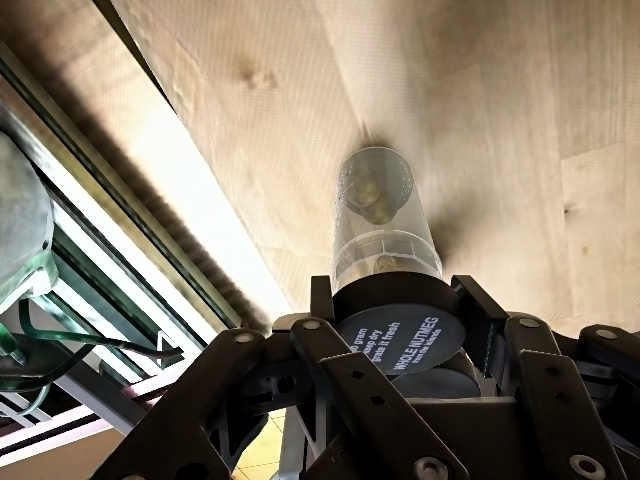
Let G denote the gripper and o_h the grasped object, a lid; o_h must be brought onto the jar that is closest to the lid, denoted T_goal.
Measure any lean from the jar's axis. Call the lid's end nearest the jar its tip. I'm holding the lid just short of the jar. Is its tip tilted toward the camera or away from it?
Toward the camera.
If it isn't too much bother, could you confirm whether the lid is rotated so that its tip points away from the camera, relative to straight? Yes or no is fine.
No
